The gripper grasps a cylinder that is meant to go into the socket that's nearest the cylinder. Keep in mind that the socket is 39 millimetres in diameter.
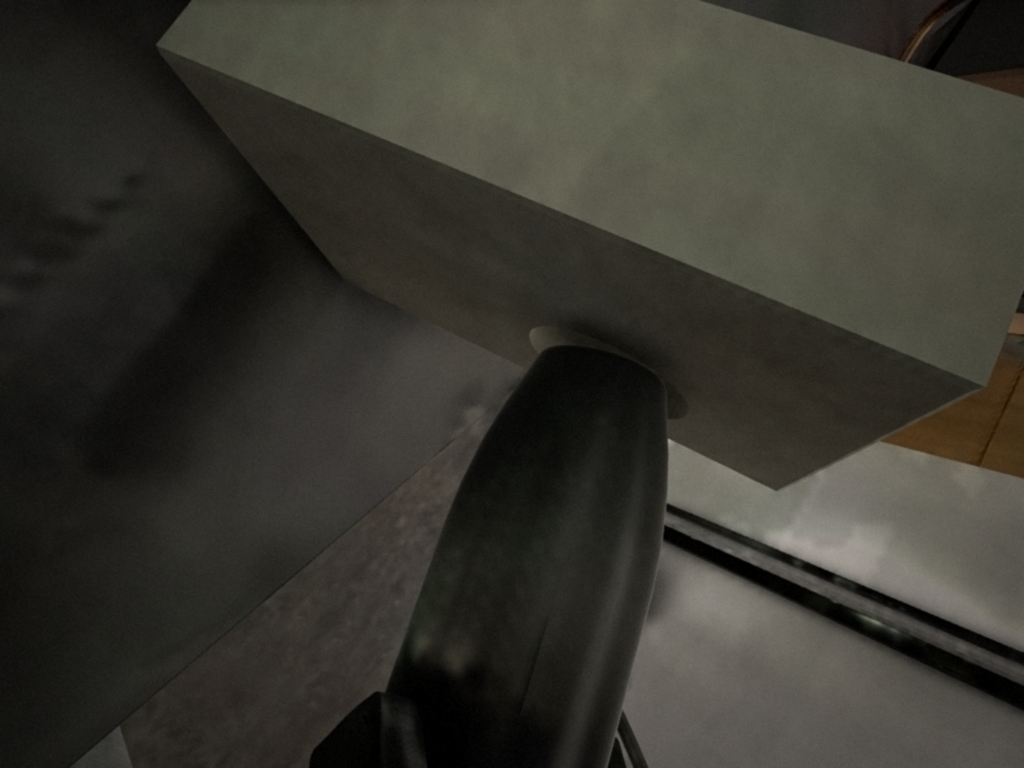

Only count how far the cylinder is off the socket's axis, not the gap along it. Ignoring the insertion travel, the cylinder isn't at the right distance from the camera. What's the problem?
It's too close to the camera.

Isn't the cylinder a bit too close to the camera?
Yes

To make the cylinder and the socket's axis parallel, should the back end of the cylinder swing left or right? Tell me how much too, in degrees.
left, 10.9 degrees

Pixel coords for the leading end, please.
[603, 367]

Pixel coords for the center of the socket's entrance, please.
[605, 375]

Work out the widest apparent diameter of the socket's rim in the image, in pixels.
177 px

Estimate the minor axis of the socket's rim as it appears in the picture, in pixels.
51 px

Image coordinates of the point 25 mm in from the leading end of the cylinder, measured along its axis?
[566, 490]

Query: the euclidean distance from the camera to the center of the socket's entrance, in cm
14.4 cm

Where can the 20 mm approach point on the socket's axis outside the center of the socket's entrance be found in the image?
[564, 453]

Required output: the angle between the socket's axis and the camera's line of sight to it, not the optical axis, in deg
73.3 degrees

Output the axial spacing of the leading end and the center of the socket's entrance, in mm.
4.2 mm

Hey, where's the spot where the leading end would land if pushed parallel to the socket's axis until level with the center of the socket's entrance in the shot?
[612, 349]

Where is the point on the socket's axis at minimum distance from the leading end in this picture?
[597, 390]
